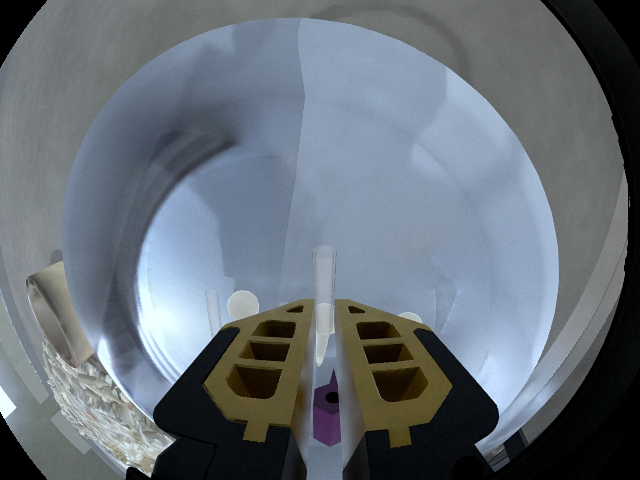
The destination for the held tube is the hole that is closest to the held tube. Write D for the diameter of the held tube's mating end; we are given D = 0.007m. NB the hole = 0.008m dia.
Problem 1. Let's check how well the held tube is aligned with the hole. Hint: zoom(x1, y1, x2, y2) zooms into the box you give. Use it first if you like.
zoom(240, 260, 420, 440)
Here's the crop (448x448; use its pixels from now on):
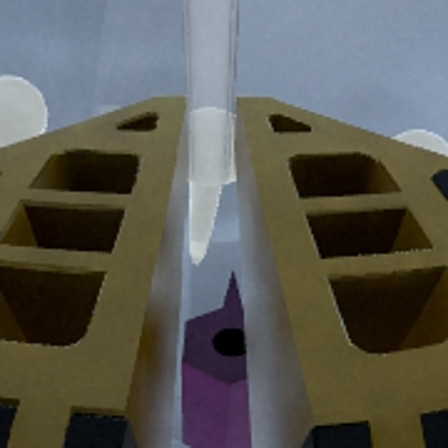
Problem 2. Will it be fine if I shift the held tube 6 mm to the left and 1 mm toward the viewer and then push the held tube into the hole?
Not yet. That move goes the wrong way. Swing the held tube's tail end 20° away from the viewer, pivoting on its leading end. Move the held tube 6 mm to the right and 1 mm toward the viewer. Then slide it straight in.
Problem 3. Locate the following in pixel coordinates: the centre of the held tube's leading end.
(208, 172)
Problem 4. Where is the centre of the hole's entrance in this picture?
(231, 342)
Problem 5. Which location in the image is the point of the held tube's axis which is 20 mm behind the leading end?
(209, 95)
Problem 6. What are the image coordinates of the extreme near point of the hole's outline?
(231, 357)
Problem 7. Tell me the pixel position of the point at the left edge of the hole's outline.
(211, 341)
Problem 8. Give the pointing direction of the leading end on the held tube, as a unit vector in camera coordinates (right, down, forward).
[0.01, 0.81, 0.59]
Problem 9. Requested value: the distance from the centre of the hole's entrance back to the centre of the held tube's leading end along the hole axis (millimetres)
44
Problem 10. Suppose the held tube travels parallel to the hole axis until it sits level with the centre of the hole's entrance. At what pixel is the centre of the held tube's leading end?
(205, 335)
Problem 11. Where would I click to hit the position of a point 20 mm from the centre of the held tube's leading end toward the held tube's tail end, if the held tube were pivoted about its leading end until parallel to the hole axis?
(211, 65)
